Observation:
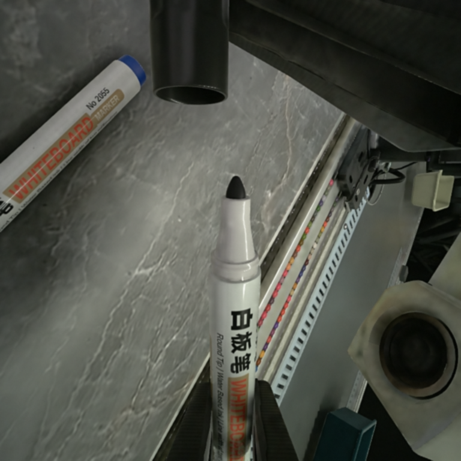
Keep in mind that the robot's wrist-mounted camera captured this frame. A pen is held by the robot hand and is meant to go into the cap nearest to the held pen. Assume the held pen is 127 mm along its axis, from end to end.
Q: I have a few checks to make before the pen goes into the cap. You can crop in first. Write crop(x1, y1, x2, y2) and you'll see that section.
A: crop(110, 40, 360, 290)
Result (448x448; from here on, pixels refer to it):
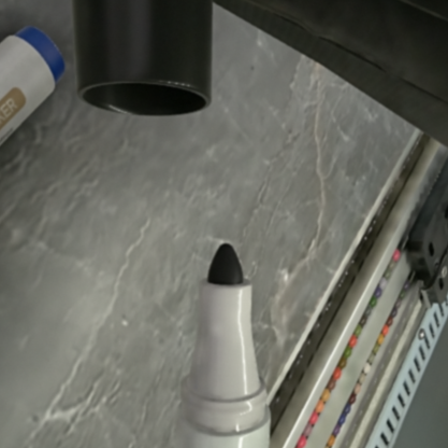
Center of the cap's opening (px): (145, 101)
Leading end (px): (225, 243)
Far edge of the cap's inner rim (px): (150, 114)
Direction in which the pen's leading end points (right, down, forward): [0.01, -0.94, -0.35]
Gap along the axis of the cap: 15 mm
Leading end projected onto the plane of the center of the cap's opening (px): (228, 114)
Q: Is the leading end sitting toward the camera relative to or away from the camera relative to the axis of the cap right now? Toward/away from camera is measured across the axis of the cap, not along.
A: Away
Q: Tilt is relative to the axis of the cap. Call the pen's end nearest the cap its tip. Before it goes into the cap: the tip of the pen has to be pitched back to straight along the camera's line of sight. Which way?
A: Away from the lens
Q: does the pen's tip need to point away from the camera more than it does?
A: yes
